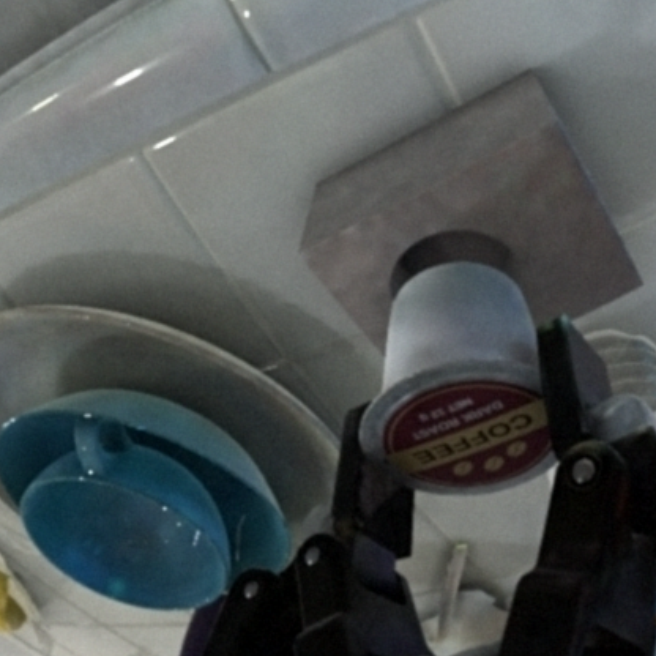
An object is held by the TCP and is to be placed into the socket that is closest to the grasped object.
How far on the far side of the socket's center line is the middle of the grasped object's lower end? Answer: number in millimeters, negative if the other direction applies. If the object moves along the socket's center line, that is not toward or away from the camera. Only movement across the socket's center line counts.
-5.9
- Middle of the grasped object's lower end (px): (458, 312)
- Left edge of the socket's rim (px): (390, 291)
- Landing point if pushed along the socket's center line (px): (454, 270)
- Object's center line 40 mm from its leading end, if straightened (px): (467, 417)
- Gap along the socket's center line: 20.1 mm
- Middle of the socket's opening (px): (457, 285)
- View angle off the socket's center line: 37 degrees
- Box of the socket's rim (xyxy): [390, 229, 523, 335]
